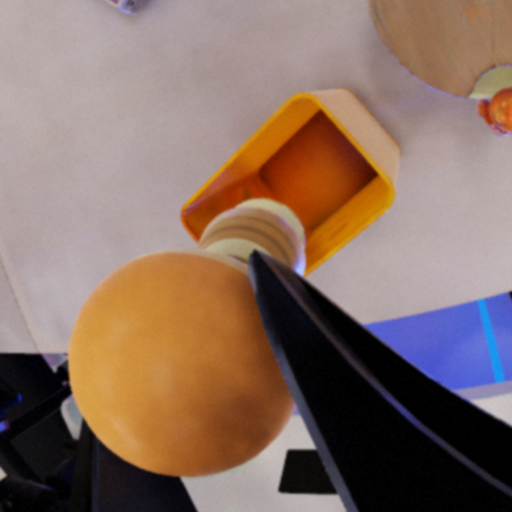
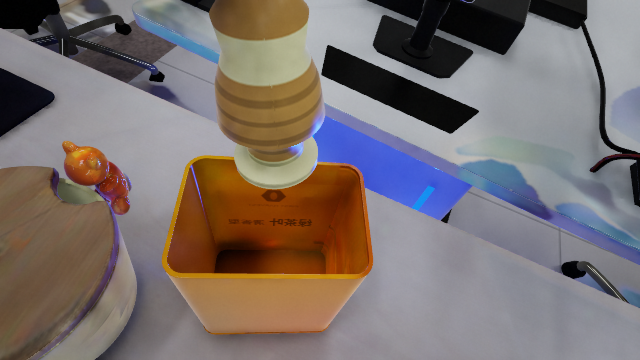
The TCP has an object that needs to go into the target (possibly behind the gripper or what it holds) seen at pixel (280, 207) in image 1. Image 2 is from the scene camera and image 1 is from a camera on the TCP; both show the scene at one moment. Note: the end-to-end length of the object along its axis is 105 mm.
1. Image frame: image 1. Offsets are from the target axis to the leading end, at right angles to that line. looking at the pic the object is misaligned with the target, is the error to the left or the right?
to the right
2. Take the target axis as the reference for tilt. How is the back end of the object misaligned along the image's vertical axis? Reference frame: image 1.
Tilted up
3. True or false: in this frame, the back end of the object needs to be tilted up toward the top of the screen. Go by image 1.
False
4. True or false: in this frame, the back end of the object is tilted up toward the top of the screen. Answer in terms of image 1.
True
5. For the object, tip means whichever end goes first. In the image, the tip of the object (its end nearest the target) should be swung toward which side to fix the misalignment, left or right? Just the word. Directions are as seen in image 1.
right
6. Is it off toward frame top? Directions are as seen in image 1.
No
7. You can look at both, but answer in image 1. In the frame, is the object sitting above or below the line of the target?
Below
